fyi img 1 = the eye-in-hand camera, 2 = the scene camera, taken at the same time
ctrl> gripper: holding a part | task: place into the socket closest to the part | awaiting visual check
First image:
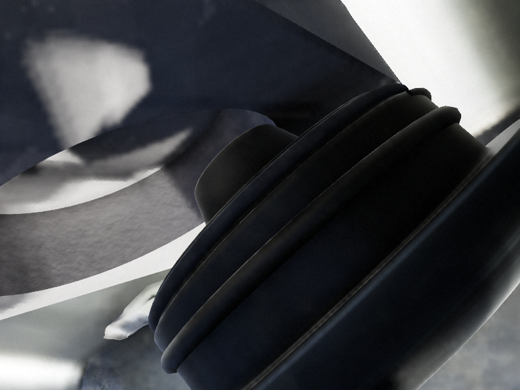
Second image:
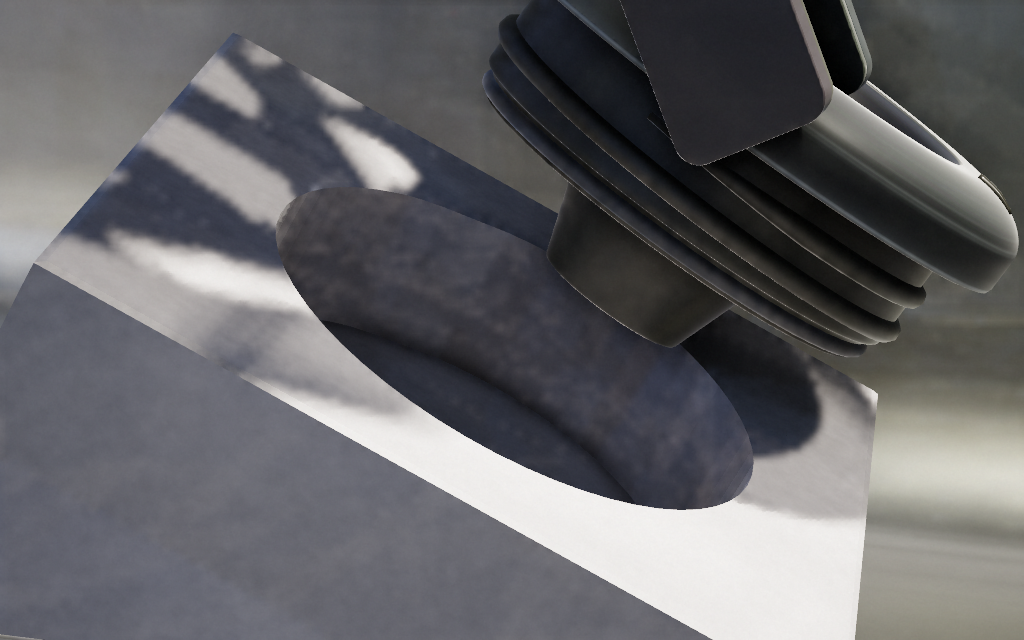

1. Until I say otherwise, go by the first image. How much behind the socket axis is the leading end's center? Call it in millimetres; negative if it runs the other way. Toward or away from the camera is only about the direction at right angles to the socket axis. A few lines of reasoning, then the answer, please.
The first image: leading end at (235, 163), socket at (136, 213)
The second image: leading end at (609, 300), socket at (518, 340)
Let g be the gap along the axis, d the offset away from the first image's camera, and s the offset to the right in the first image
s ≈ 25.4 mm
In the first image it looks -0.8 mm out along the axis: 0.94 g + 0.34 d - 0.04 s = -0.8
In the second image it looks 8.9 mm across the axis (right is positive): 0.81 d + 0.59 s = 8.9
Solving: g = 2.9 mm, d = -7.5 mm
So: -7.5

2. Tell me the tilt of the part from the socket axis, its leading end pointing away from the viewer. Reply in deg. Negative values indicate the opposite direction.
2
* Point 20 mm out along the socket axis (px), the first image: (173, 288)
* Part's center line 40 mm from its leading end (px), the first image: (363, 298)
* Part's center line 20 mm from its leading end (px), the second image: (687, 195)
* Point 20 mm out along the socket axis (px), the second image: (584, 228)
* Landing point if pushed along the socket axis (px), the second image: (599, 317)
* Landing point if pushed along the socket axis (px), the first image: (229, 152)

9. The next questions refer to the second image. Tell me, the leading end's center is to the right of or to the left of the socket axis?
Right

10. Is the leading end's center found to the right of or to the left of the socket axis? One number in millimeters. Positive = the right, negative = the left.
8.6

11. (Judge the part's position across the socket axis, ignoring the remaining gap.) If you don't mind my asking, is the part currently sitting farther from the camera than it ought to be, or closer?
farther

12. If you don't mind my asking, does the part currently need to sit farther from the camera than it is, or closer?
closer
